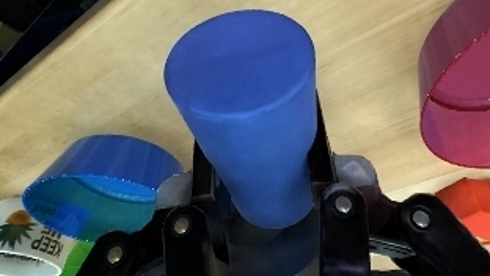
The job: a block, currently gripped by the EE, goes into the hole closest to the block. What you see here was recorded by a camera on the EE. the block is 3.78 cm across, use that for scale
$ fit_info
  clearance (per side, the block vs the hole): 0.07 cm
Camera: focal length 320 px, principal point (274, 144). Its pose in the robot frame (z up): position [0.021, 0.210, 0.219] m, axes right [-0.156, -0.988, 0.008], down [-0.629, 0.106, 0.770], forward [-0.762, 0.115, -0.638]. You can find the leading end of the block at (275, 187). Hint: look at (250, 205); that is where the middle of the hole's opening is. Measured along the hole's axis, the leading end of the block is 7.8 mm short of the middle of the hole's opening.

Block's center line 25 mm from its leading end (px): (267, 160)
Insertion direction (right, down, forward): [0.16, 0.63, 0.76]
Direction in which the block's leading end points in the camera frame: [0.12, 0.54, 0.84]
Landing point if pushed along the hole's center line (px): (277, 196)
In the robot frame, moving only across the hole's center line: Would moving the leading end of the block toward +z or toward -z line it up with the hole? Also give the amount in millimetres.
+z, 3.2 mm
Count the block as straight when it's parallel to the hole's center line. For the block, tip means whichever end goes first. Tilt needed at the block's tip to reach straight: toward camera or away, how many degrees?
Toward, 7°
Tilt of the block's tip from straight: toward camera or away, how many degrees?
Away, 7°
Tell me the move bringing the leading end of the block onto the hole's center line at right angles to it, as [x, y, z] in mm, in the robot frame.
[0.0, 12.5, 3.2]
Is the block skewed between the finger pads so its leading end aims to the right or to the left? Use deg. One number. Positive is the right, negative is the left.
-1
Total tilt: 7°
